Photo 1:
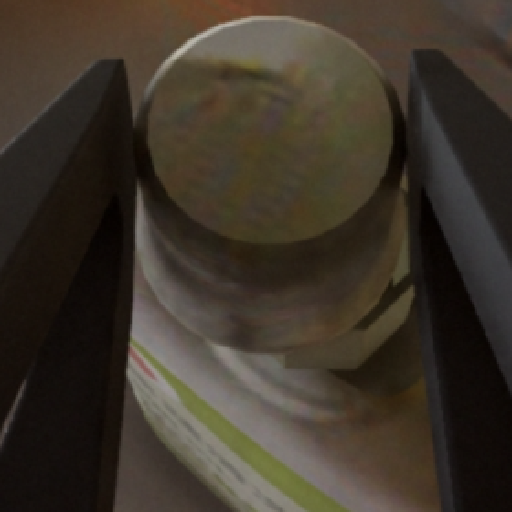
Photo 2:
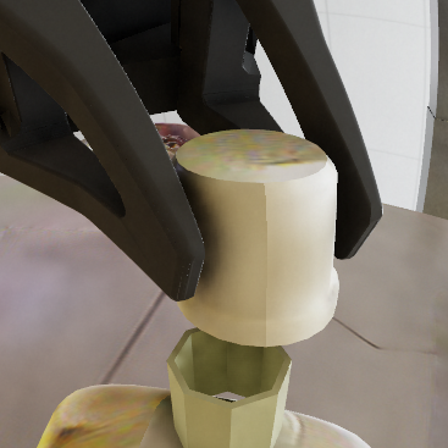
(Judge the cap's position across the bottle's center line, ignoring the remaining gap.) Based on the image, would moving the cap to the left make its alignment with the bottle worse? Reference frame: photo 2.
No

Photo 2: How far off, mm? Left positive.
-4.9 mm

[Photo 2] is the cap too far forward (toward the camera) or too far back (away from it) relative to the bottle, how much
too far back, 5.6 mm
